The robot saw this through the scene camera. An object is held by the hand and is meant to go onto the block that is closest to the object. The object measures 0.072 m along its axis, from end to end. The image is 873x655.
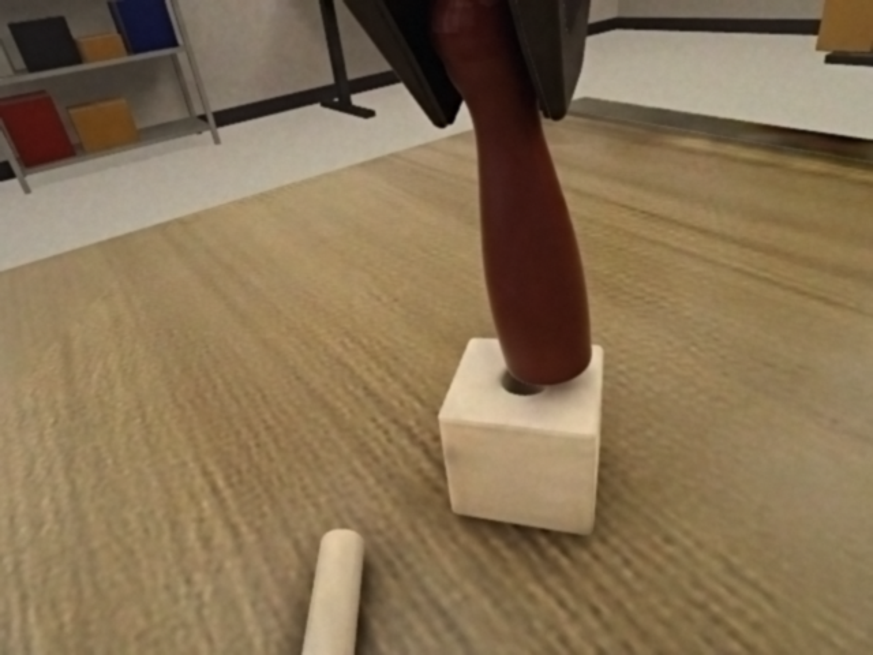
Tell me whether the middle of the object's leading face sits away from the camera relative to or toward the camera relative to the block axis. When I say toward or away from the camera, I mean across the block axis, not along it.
Away
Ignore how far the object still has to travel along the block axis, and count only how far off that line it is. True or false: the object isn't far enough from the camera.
False
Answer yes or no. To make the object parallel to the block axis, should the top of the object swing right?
Yes
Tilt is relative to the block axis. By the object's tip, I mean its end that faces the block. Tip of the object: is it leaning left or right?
Right.
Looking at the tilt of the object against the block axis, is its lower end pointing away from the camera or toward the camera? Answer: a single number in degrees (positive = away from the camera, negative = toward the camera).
1
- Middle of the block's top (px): (524, 378)
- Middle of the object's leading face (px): (548, 360)
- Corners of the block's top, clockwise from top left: (469, 334), (604, 342), (596, 434), (435, 417)
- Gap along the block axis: 3 mm
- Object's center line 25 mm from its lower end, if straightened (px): (546, 248)
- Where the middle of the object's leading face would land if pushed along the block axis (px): (548, 372)
